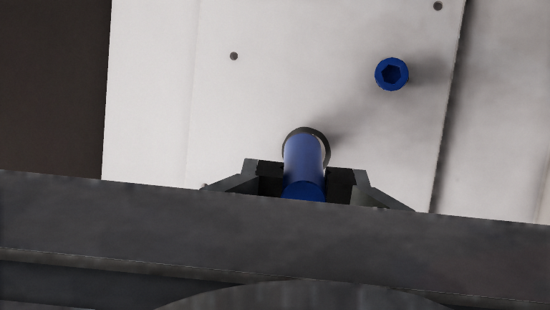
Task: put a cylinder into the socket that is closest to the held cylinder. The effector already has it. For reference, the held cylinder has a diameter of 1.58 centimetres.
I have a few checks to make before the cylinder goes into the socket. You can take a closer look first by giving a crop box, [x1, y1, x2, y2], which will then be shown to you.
[240, 90, 360, 210]
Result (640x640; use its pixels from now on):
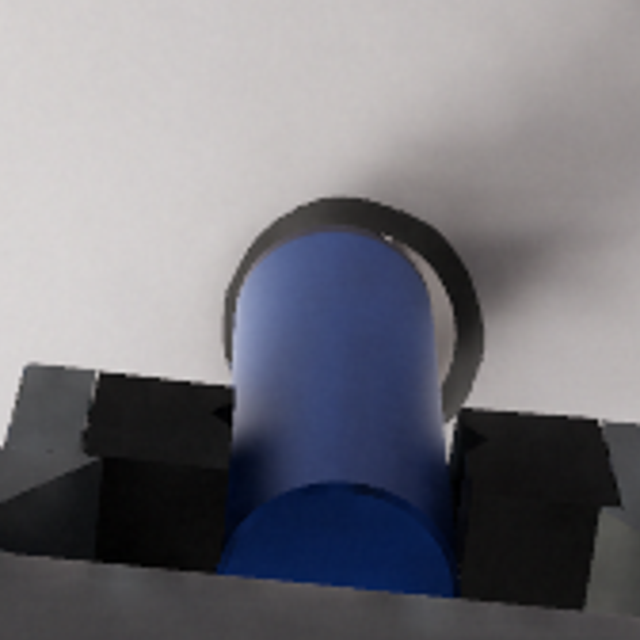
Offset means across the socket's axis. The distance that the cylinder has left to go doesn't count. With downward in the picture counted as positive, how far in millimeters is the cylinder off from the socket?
-2.2 mm
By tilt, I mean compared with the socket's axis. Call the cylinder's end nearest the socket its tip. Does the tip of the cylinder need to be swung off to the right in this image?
Yes.
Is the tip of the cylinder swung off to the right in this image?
No.
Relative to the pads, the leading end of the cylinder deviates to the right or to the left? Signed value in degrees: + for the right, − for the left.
0
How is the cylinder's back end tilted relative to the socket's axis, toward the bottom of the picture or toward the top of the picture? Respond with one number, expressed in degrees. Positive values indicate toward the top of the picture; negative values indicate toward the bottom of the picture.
-14
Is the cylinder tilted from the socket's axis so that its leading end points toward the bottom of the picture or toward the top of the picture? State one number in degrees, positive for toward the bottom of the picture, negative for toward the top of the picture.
-14
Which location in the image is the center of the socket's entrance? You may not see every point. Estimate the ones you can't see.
(352, 332)
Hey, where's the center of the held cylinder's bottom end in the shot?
(333, 314)
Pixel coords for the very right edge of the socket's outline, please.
(456, 336)
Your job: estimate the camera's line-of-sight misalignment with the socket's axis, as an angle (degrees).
13°
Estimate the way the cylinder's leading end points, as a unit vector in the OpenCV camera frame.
[0.04, -0.38, 0.92]
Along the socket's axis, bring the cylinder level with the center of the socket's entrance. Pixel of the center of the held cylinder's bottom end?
(346, 305)
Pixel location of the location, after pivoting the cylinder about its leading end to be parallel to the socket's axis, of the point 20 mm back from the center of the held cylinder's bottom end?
(283, 350)
